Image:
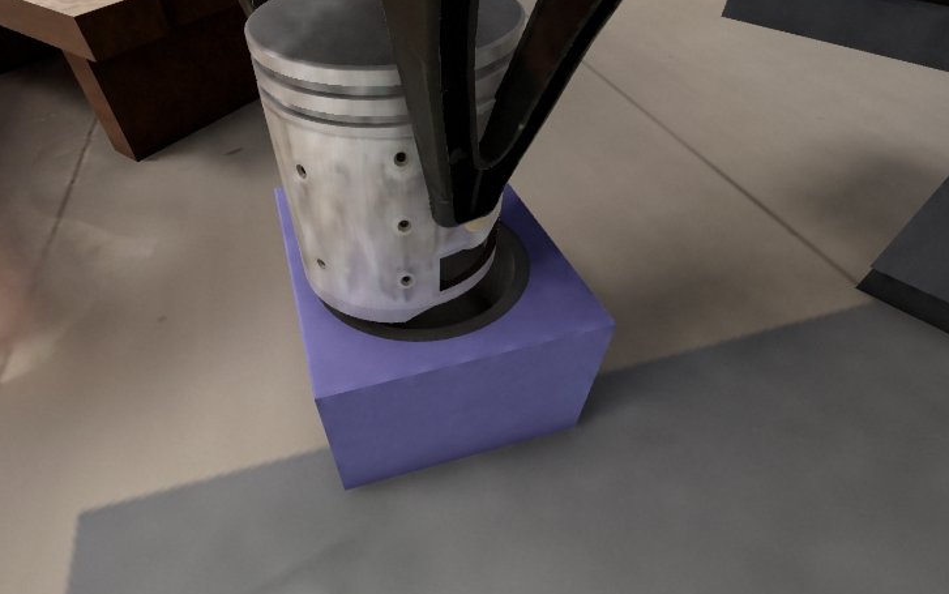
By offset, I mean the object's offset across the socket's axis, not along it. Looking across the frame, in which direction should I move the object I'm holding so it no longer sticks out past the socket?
To the right.

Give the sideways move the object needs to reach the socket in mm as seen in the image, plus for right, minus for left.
+6.1 mm

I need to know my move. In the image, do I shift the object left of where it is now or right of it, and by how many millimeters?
Right of it, 6.1 mm

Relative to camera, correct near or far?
Far
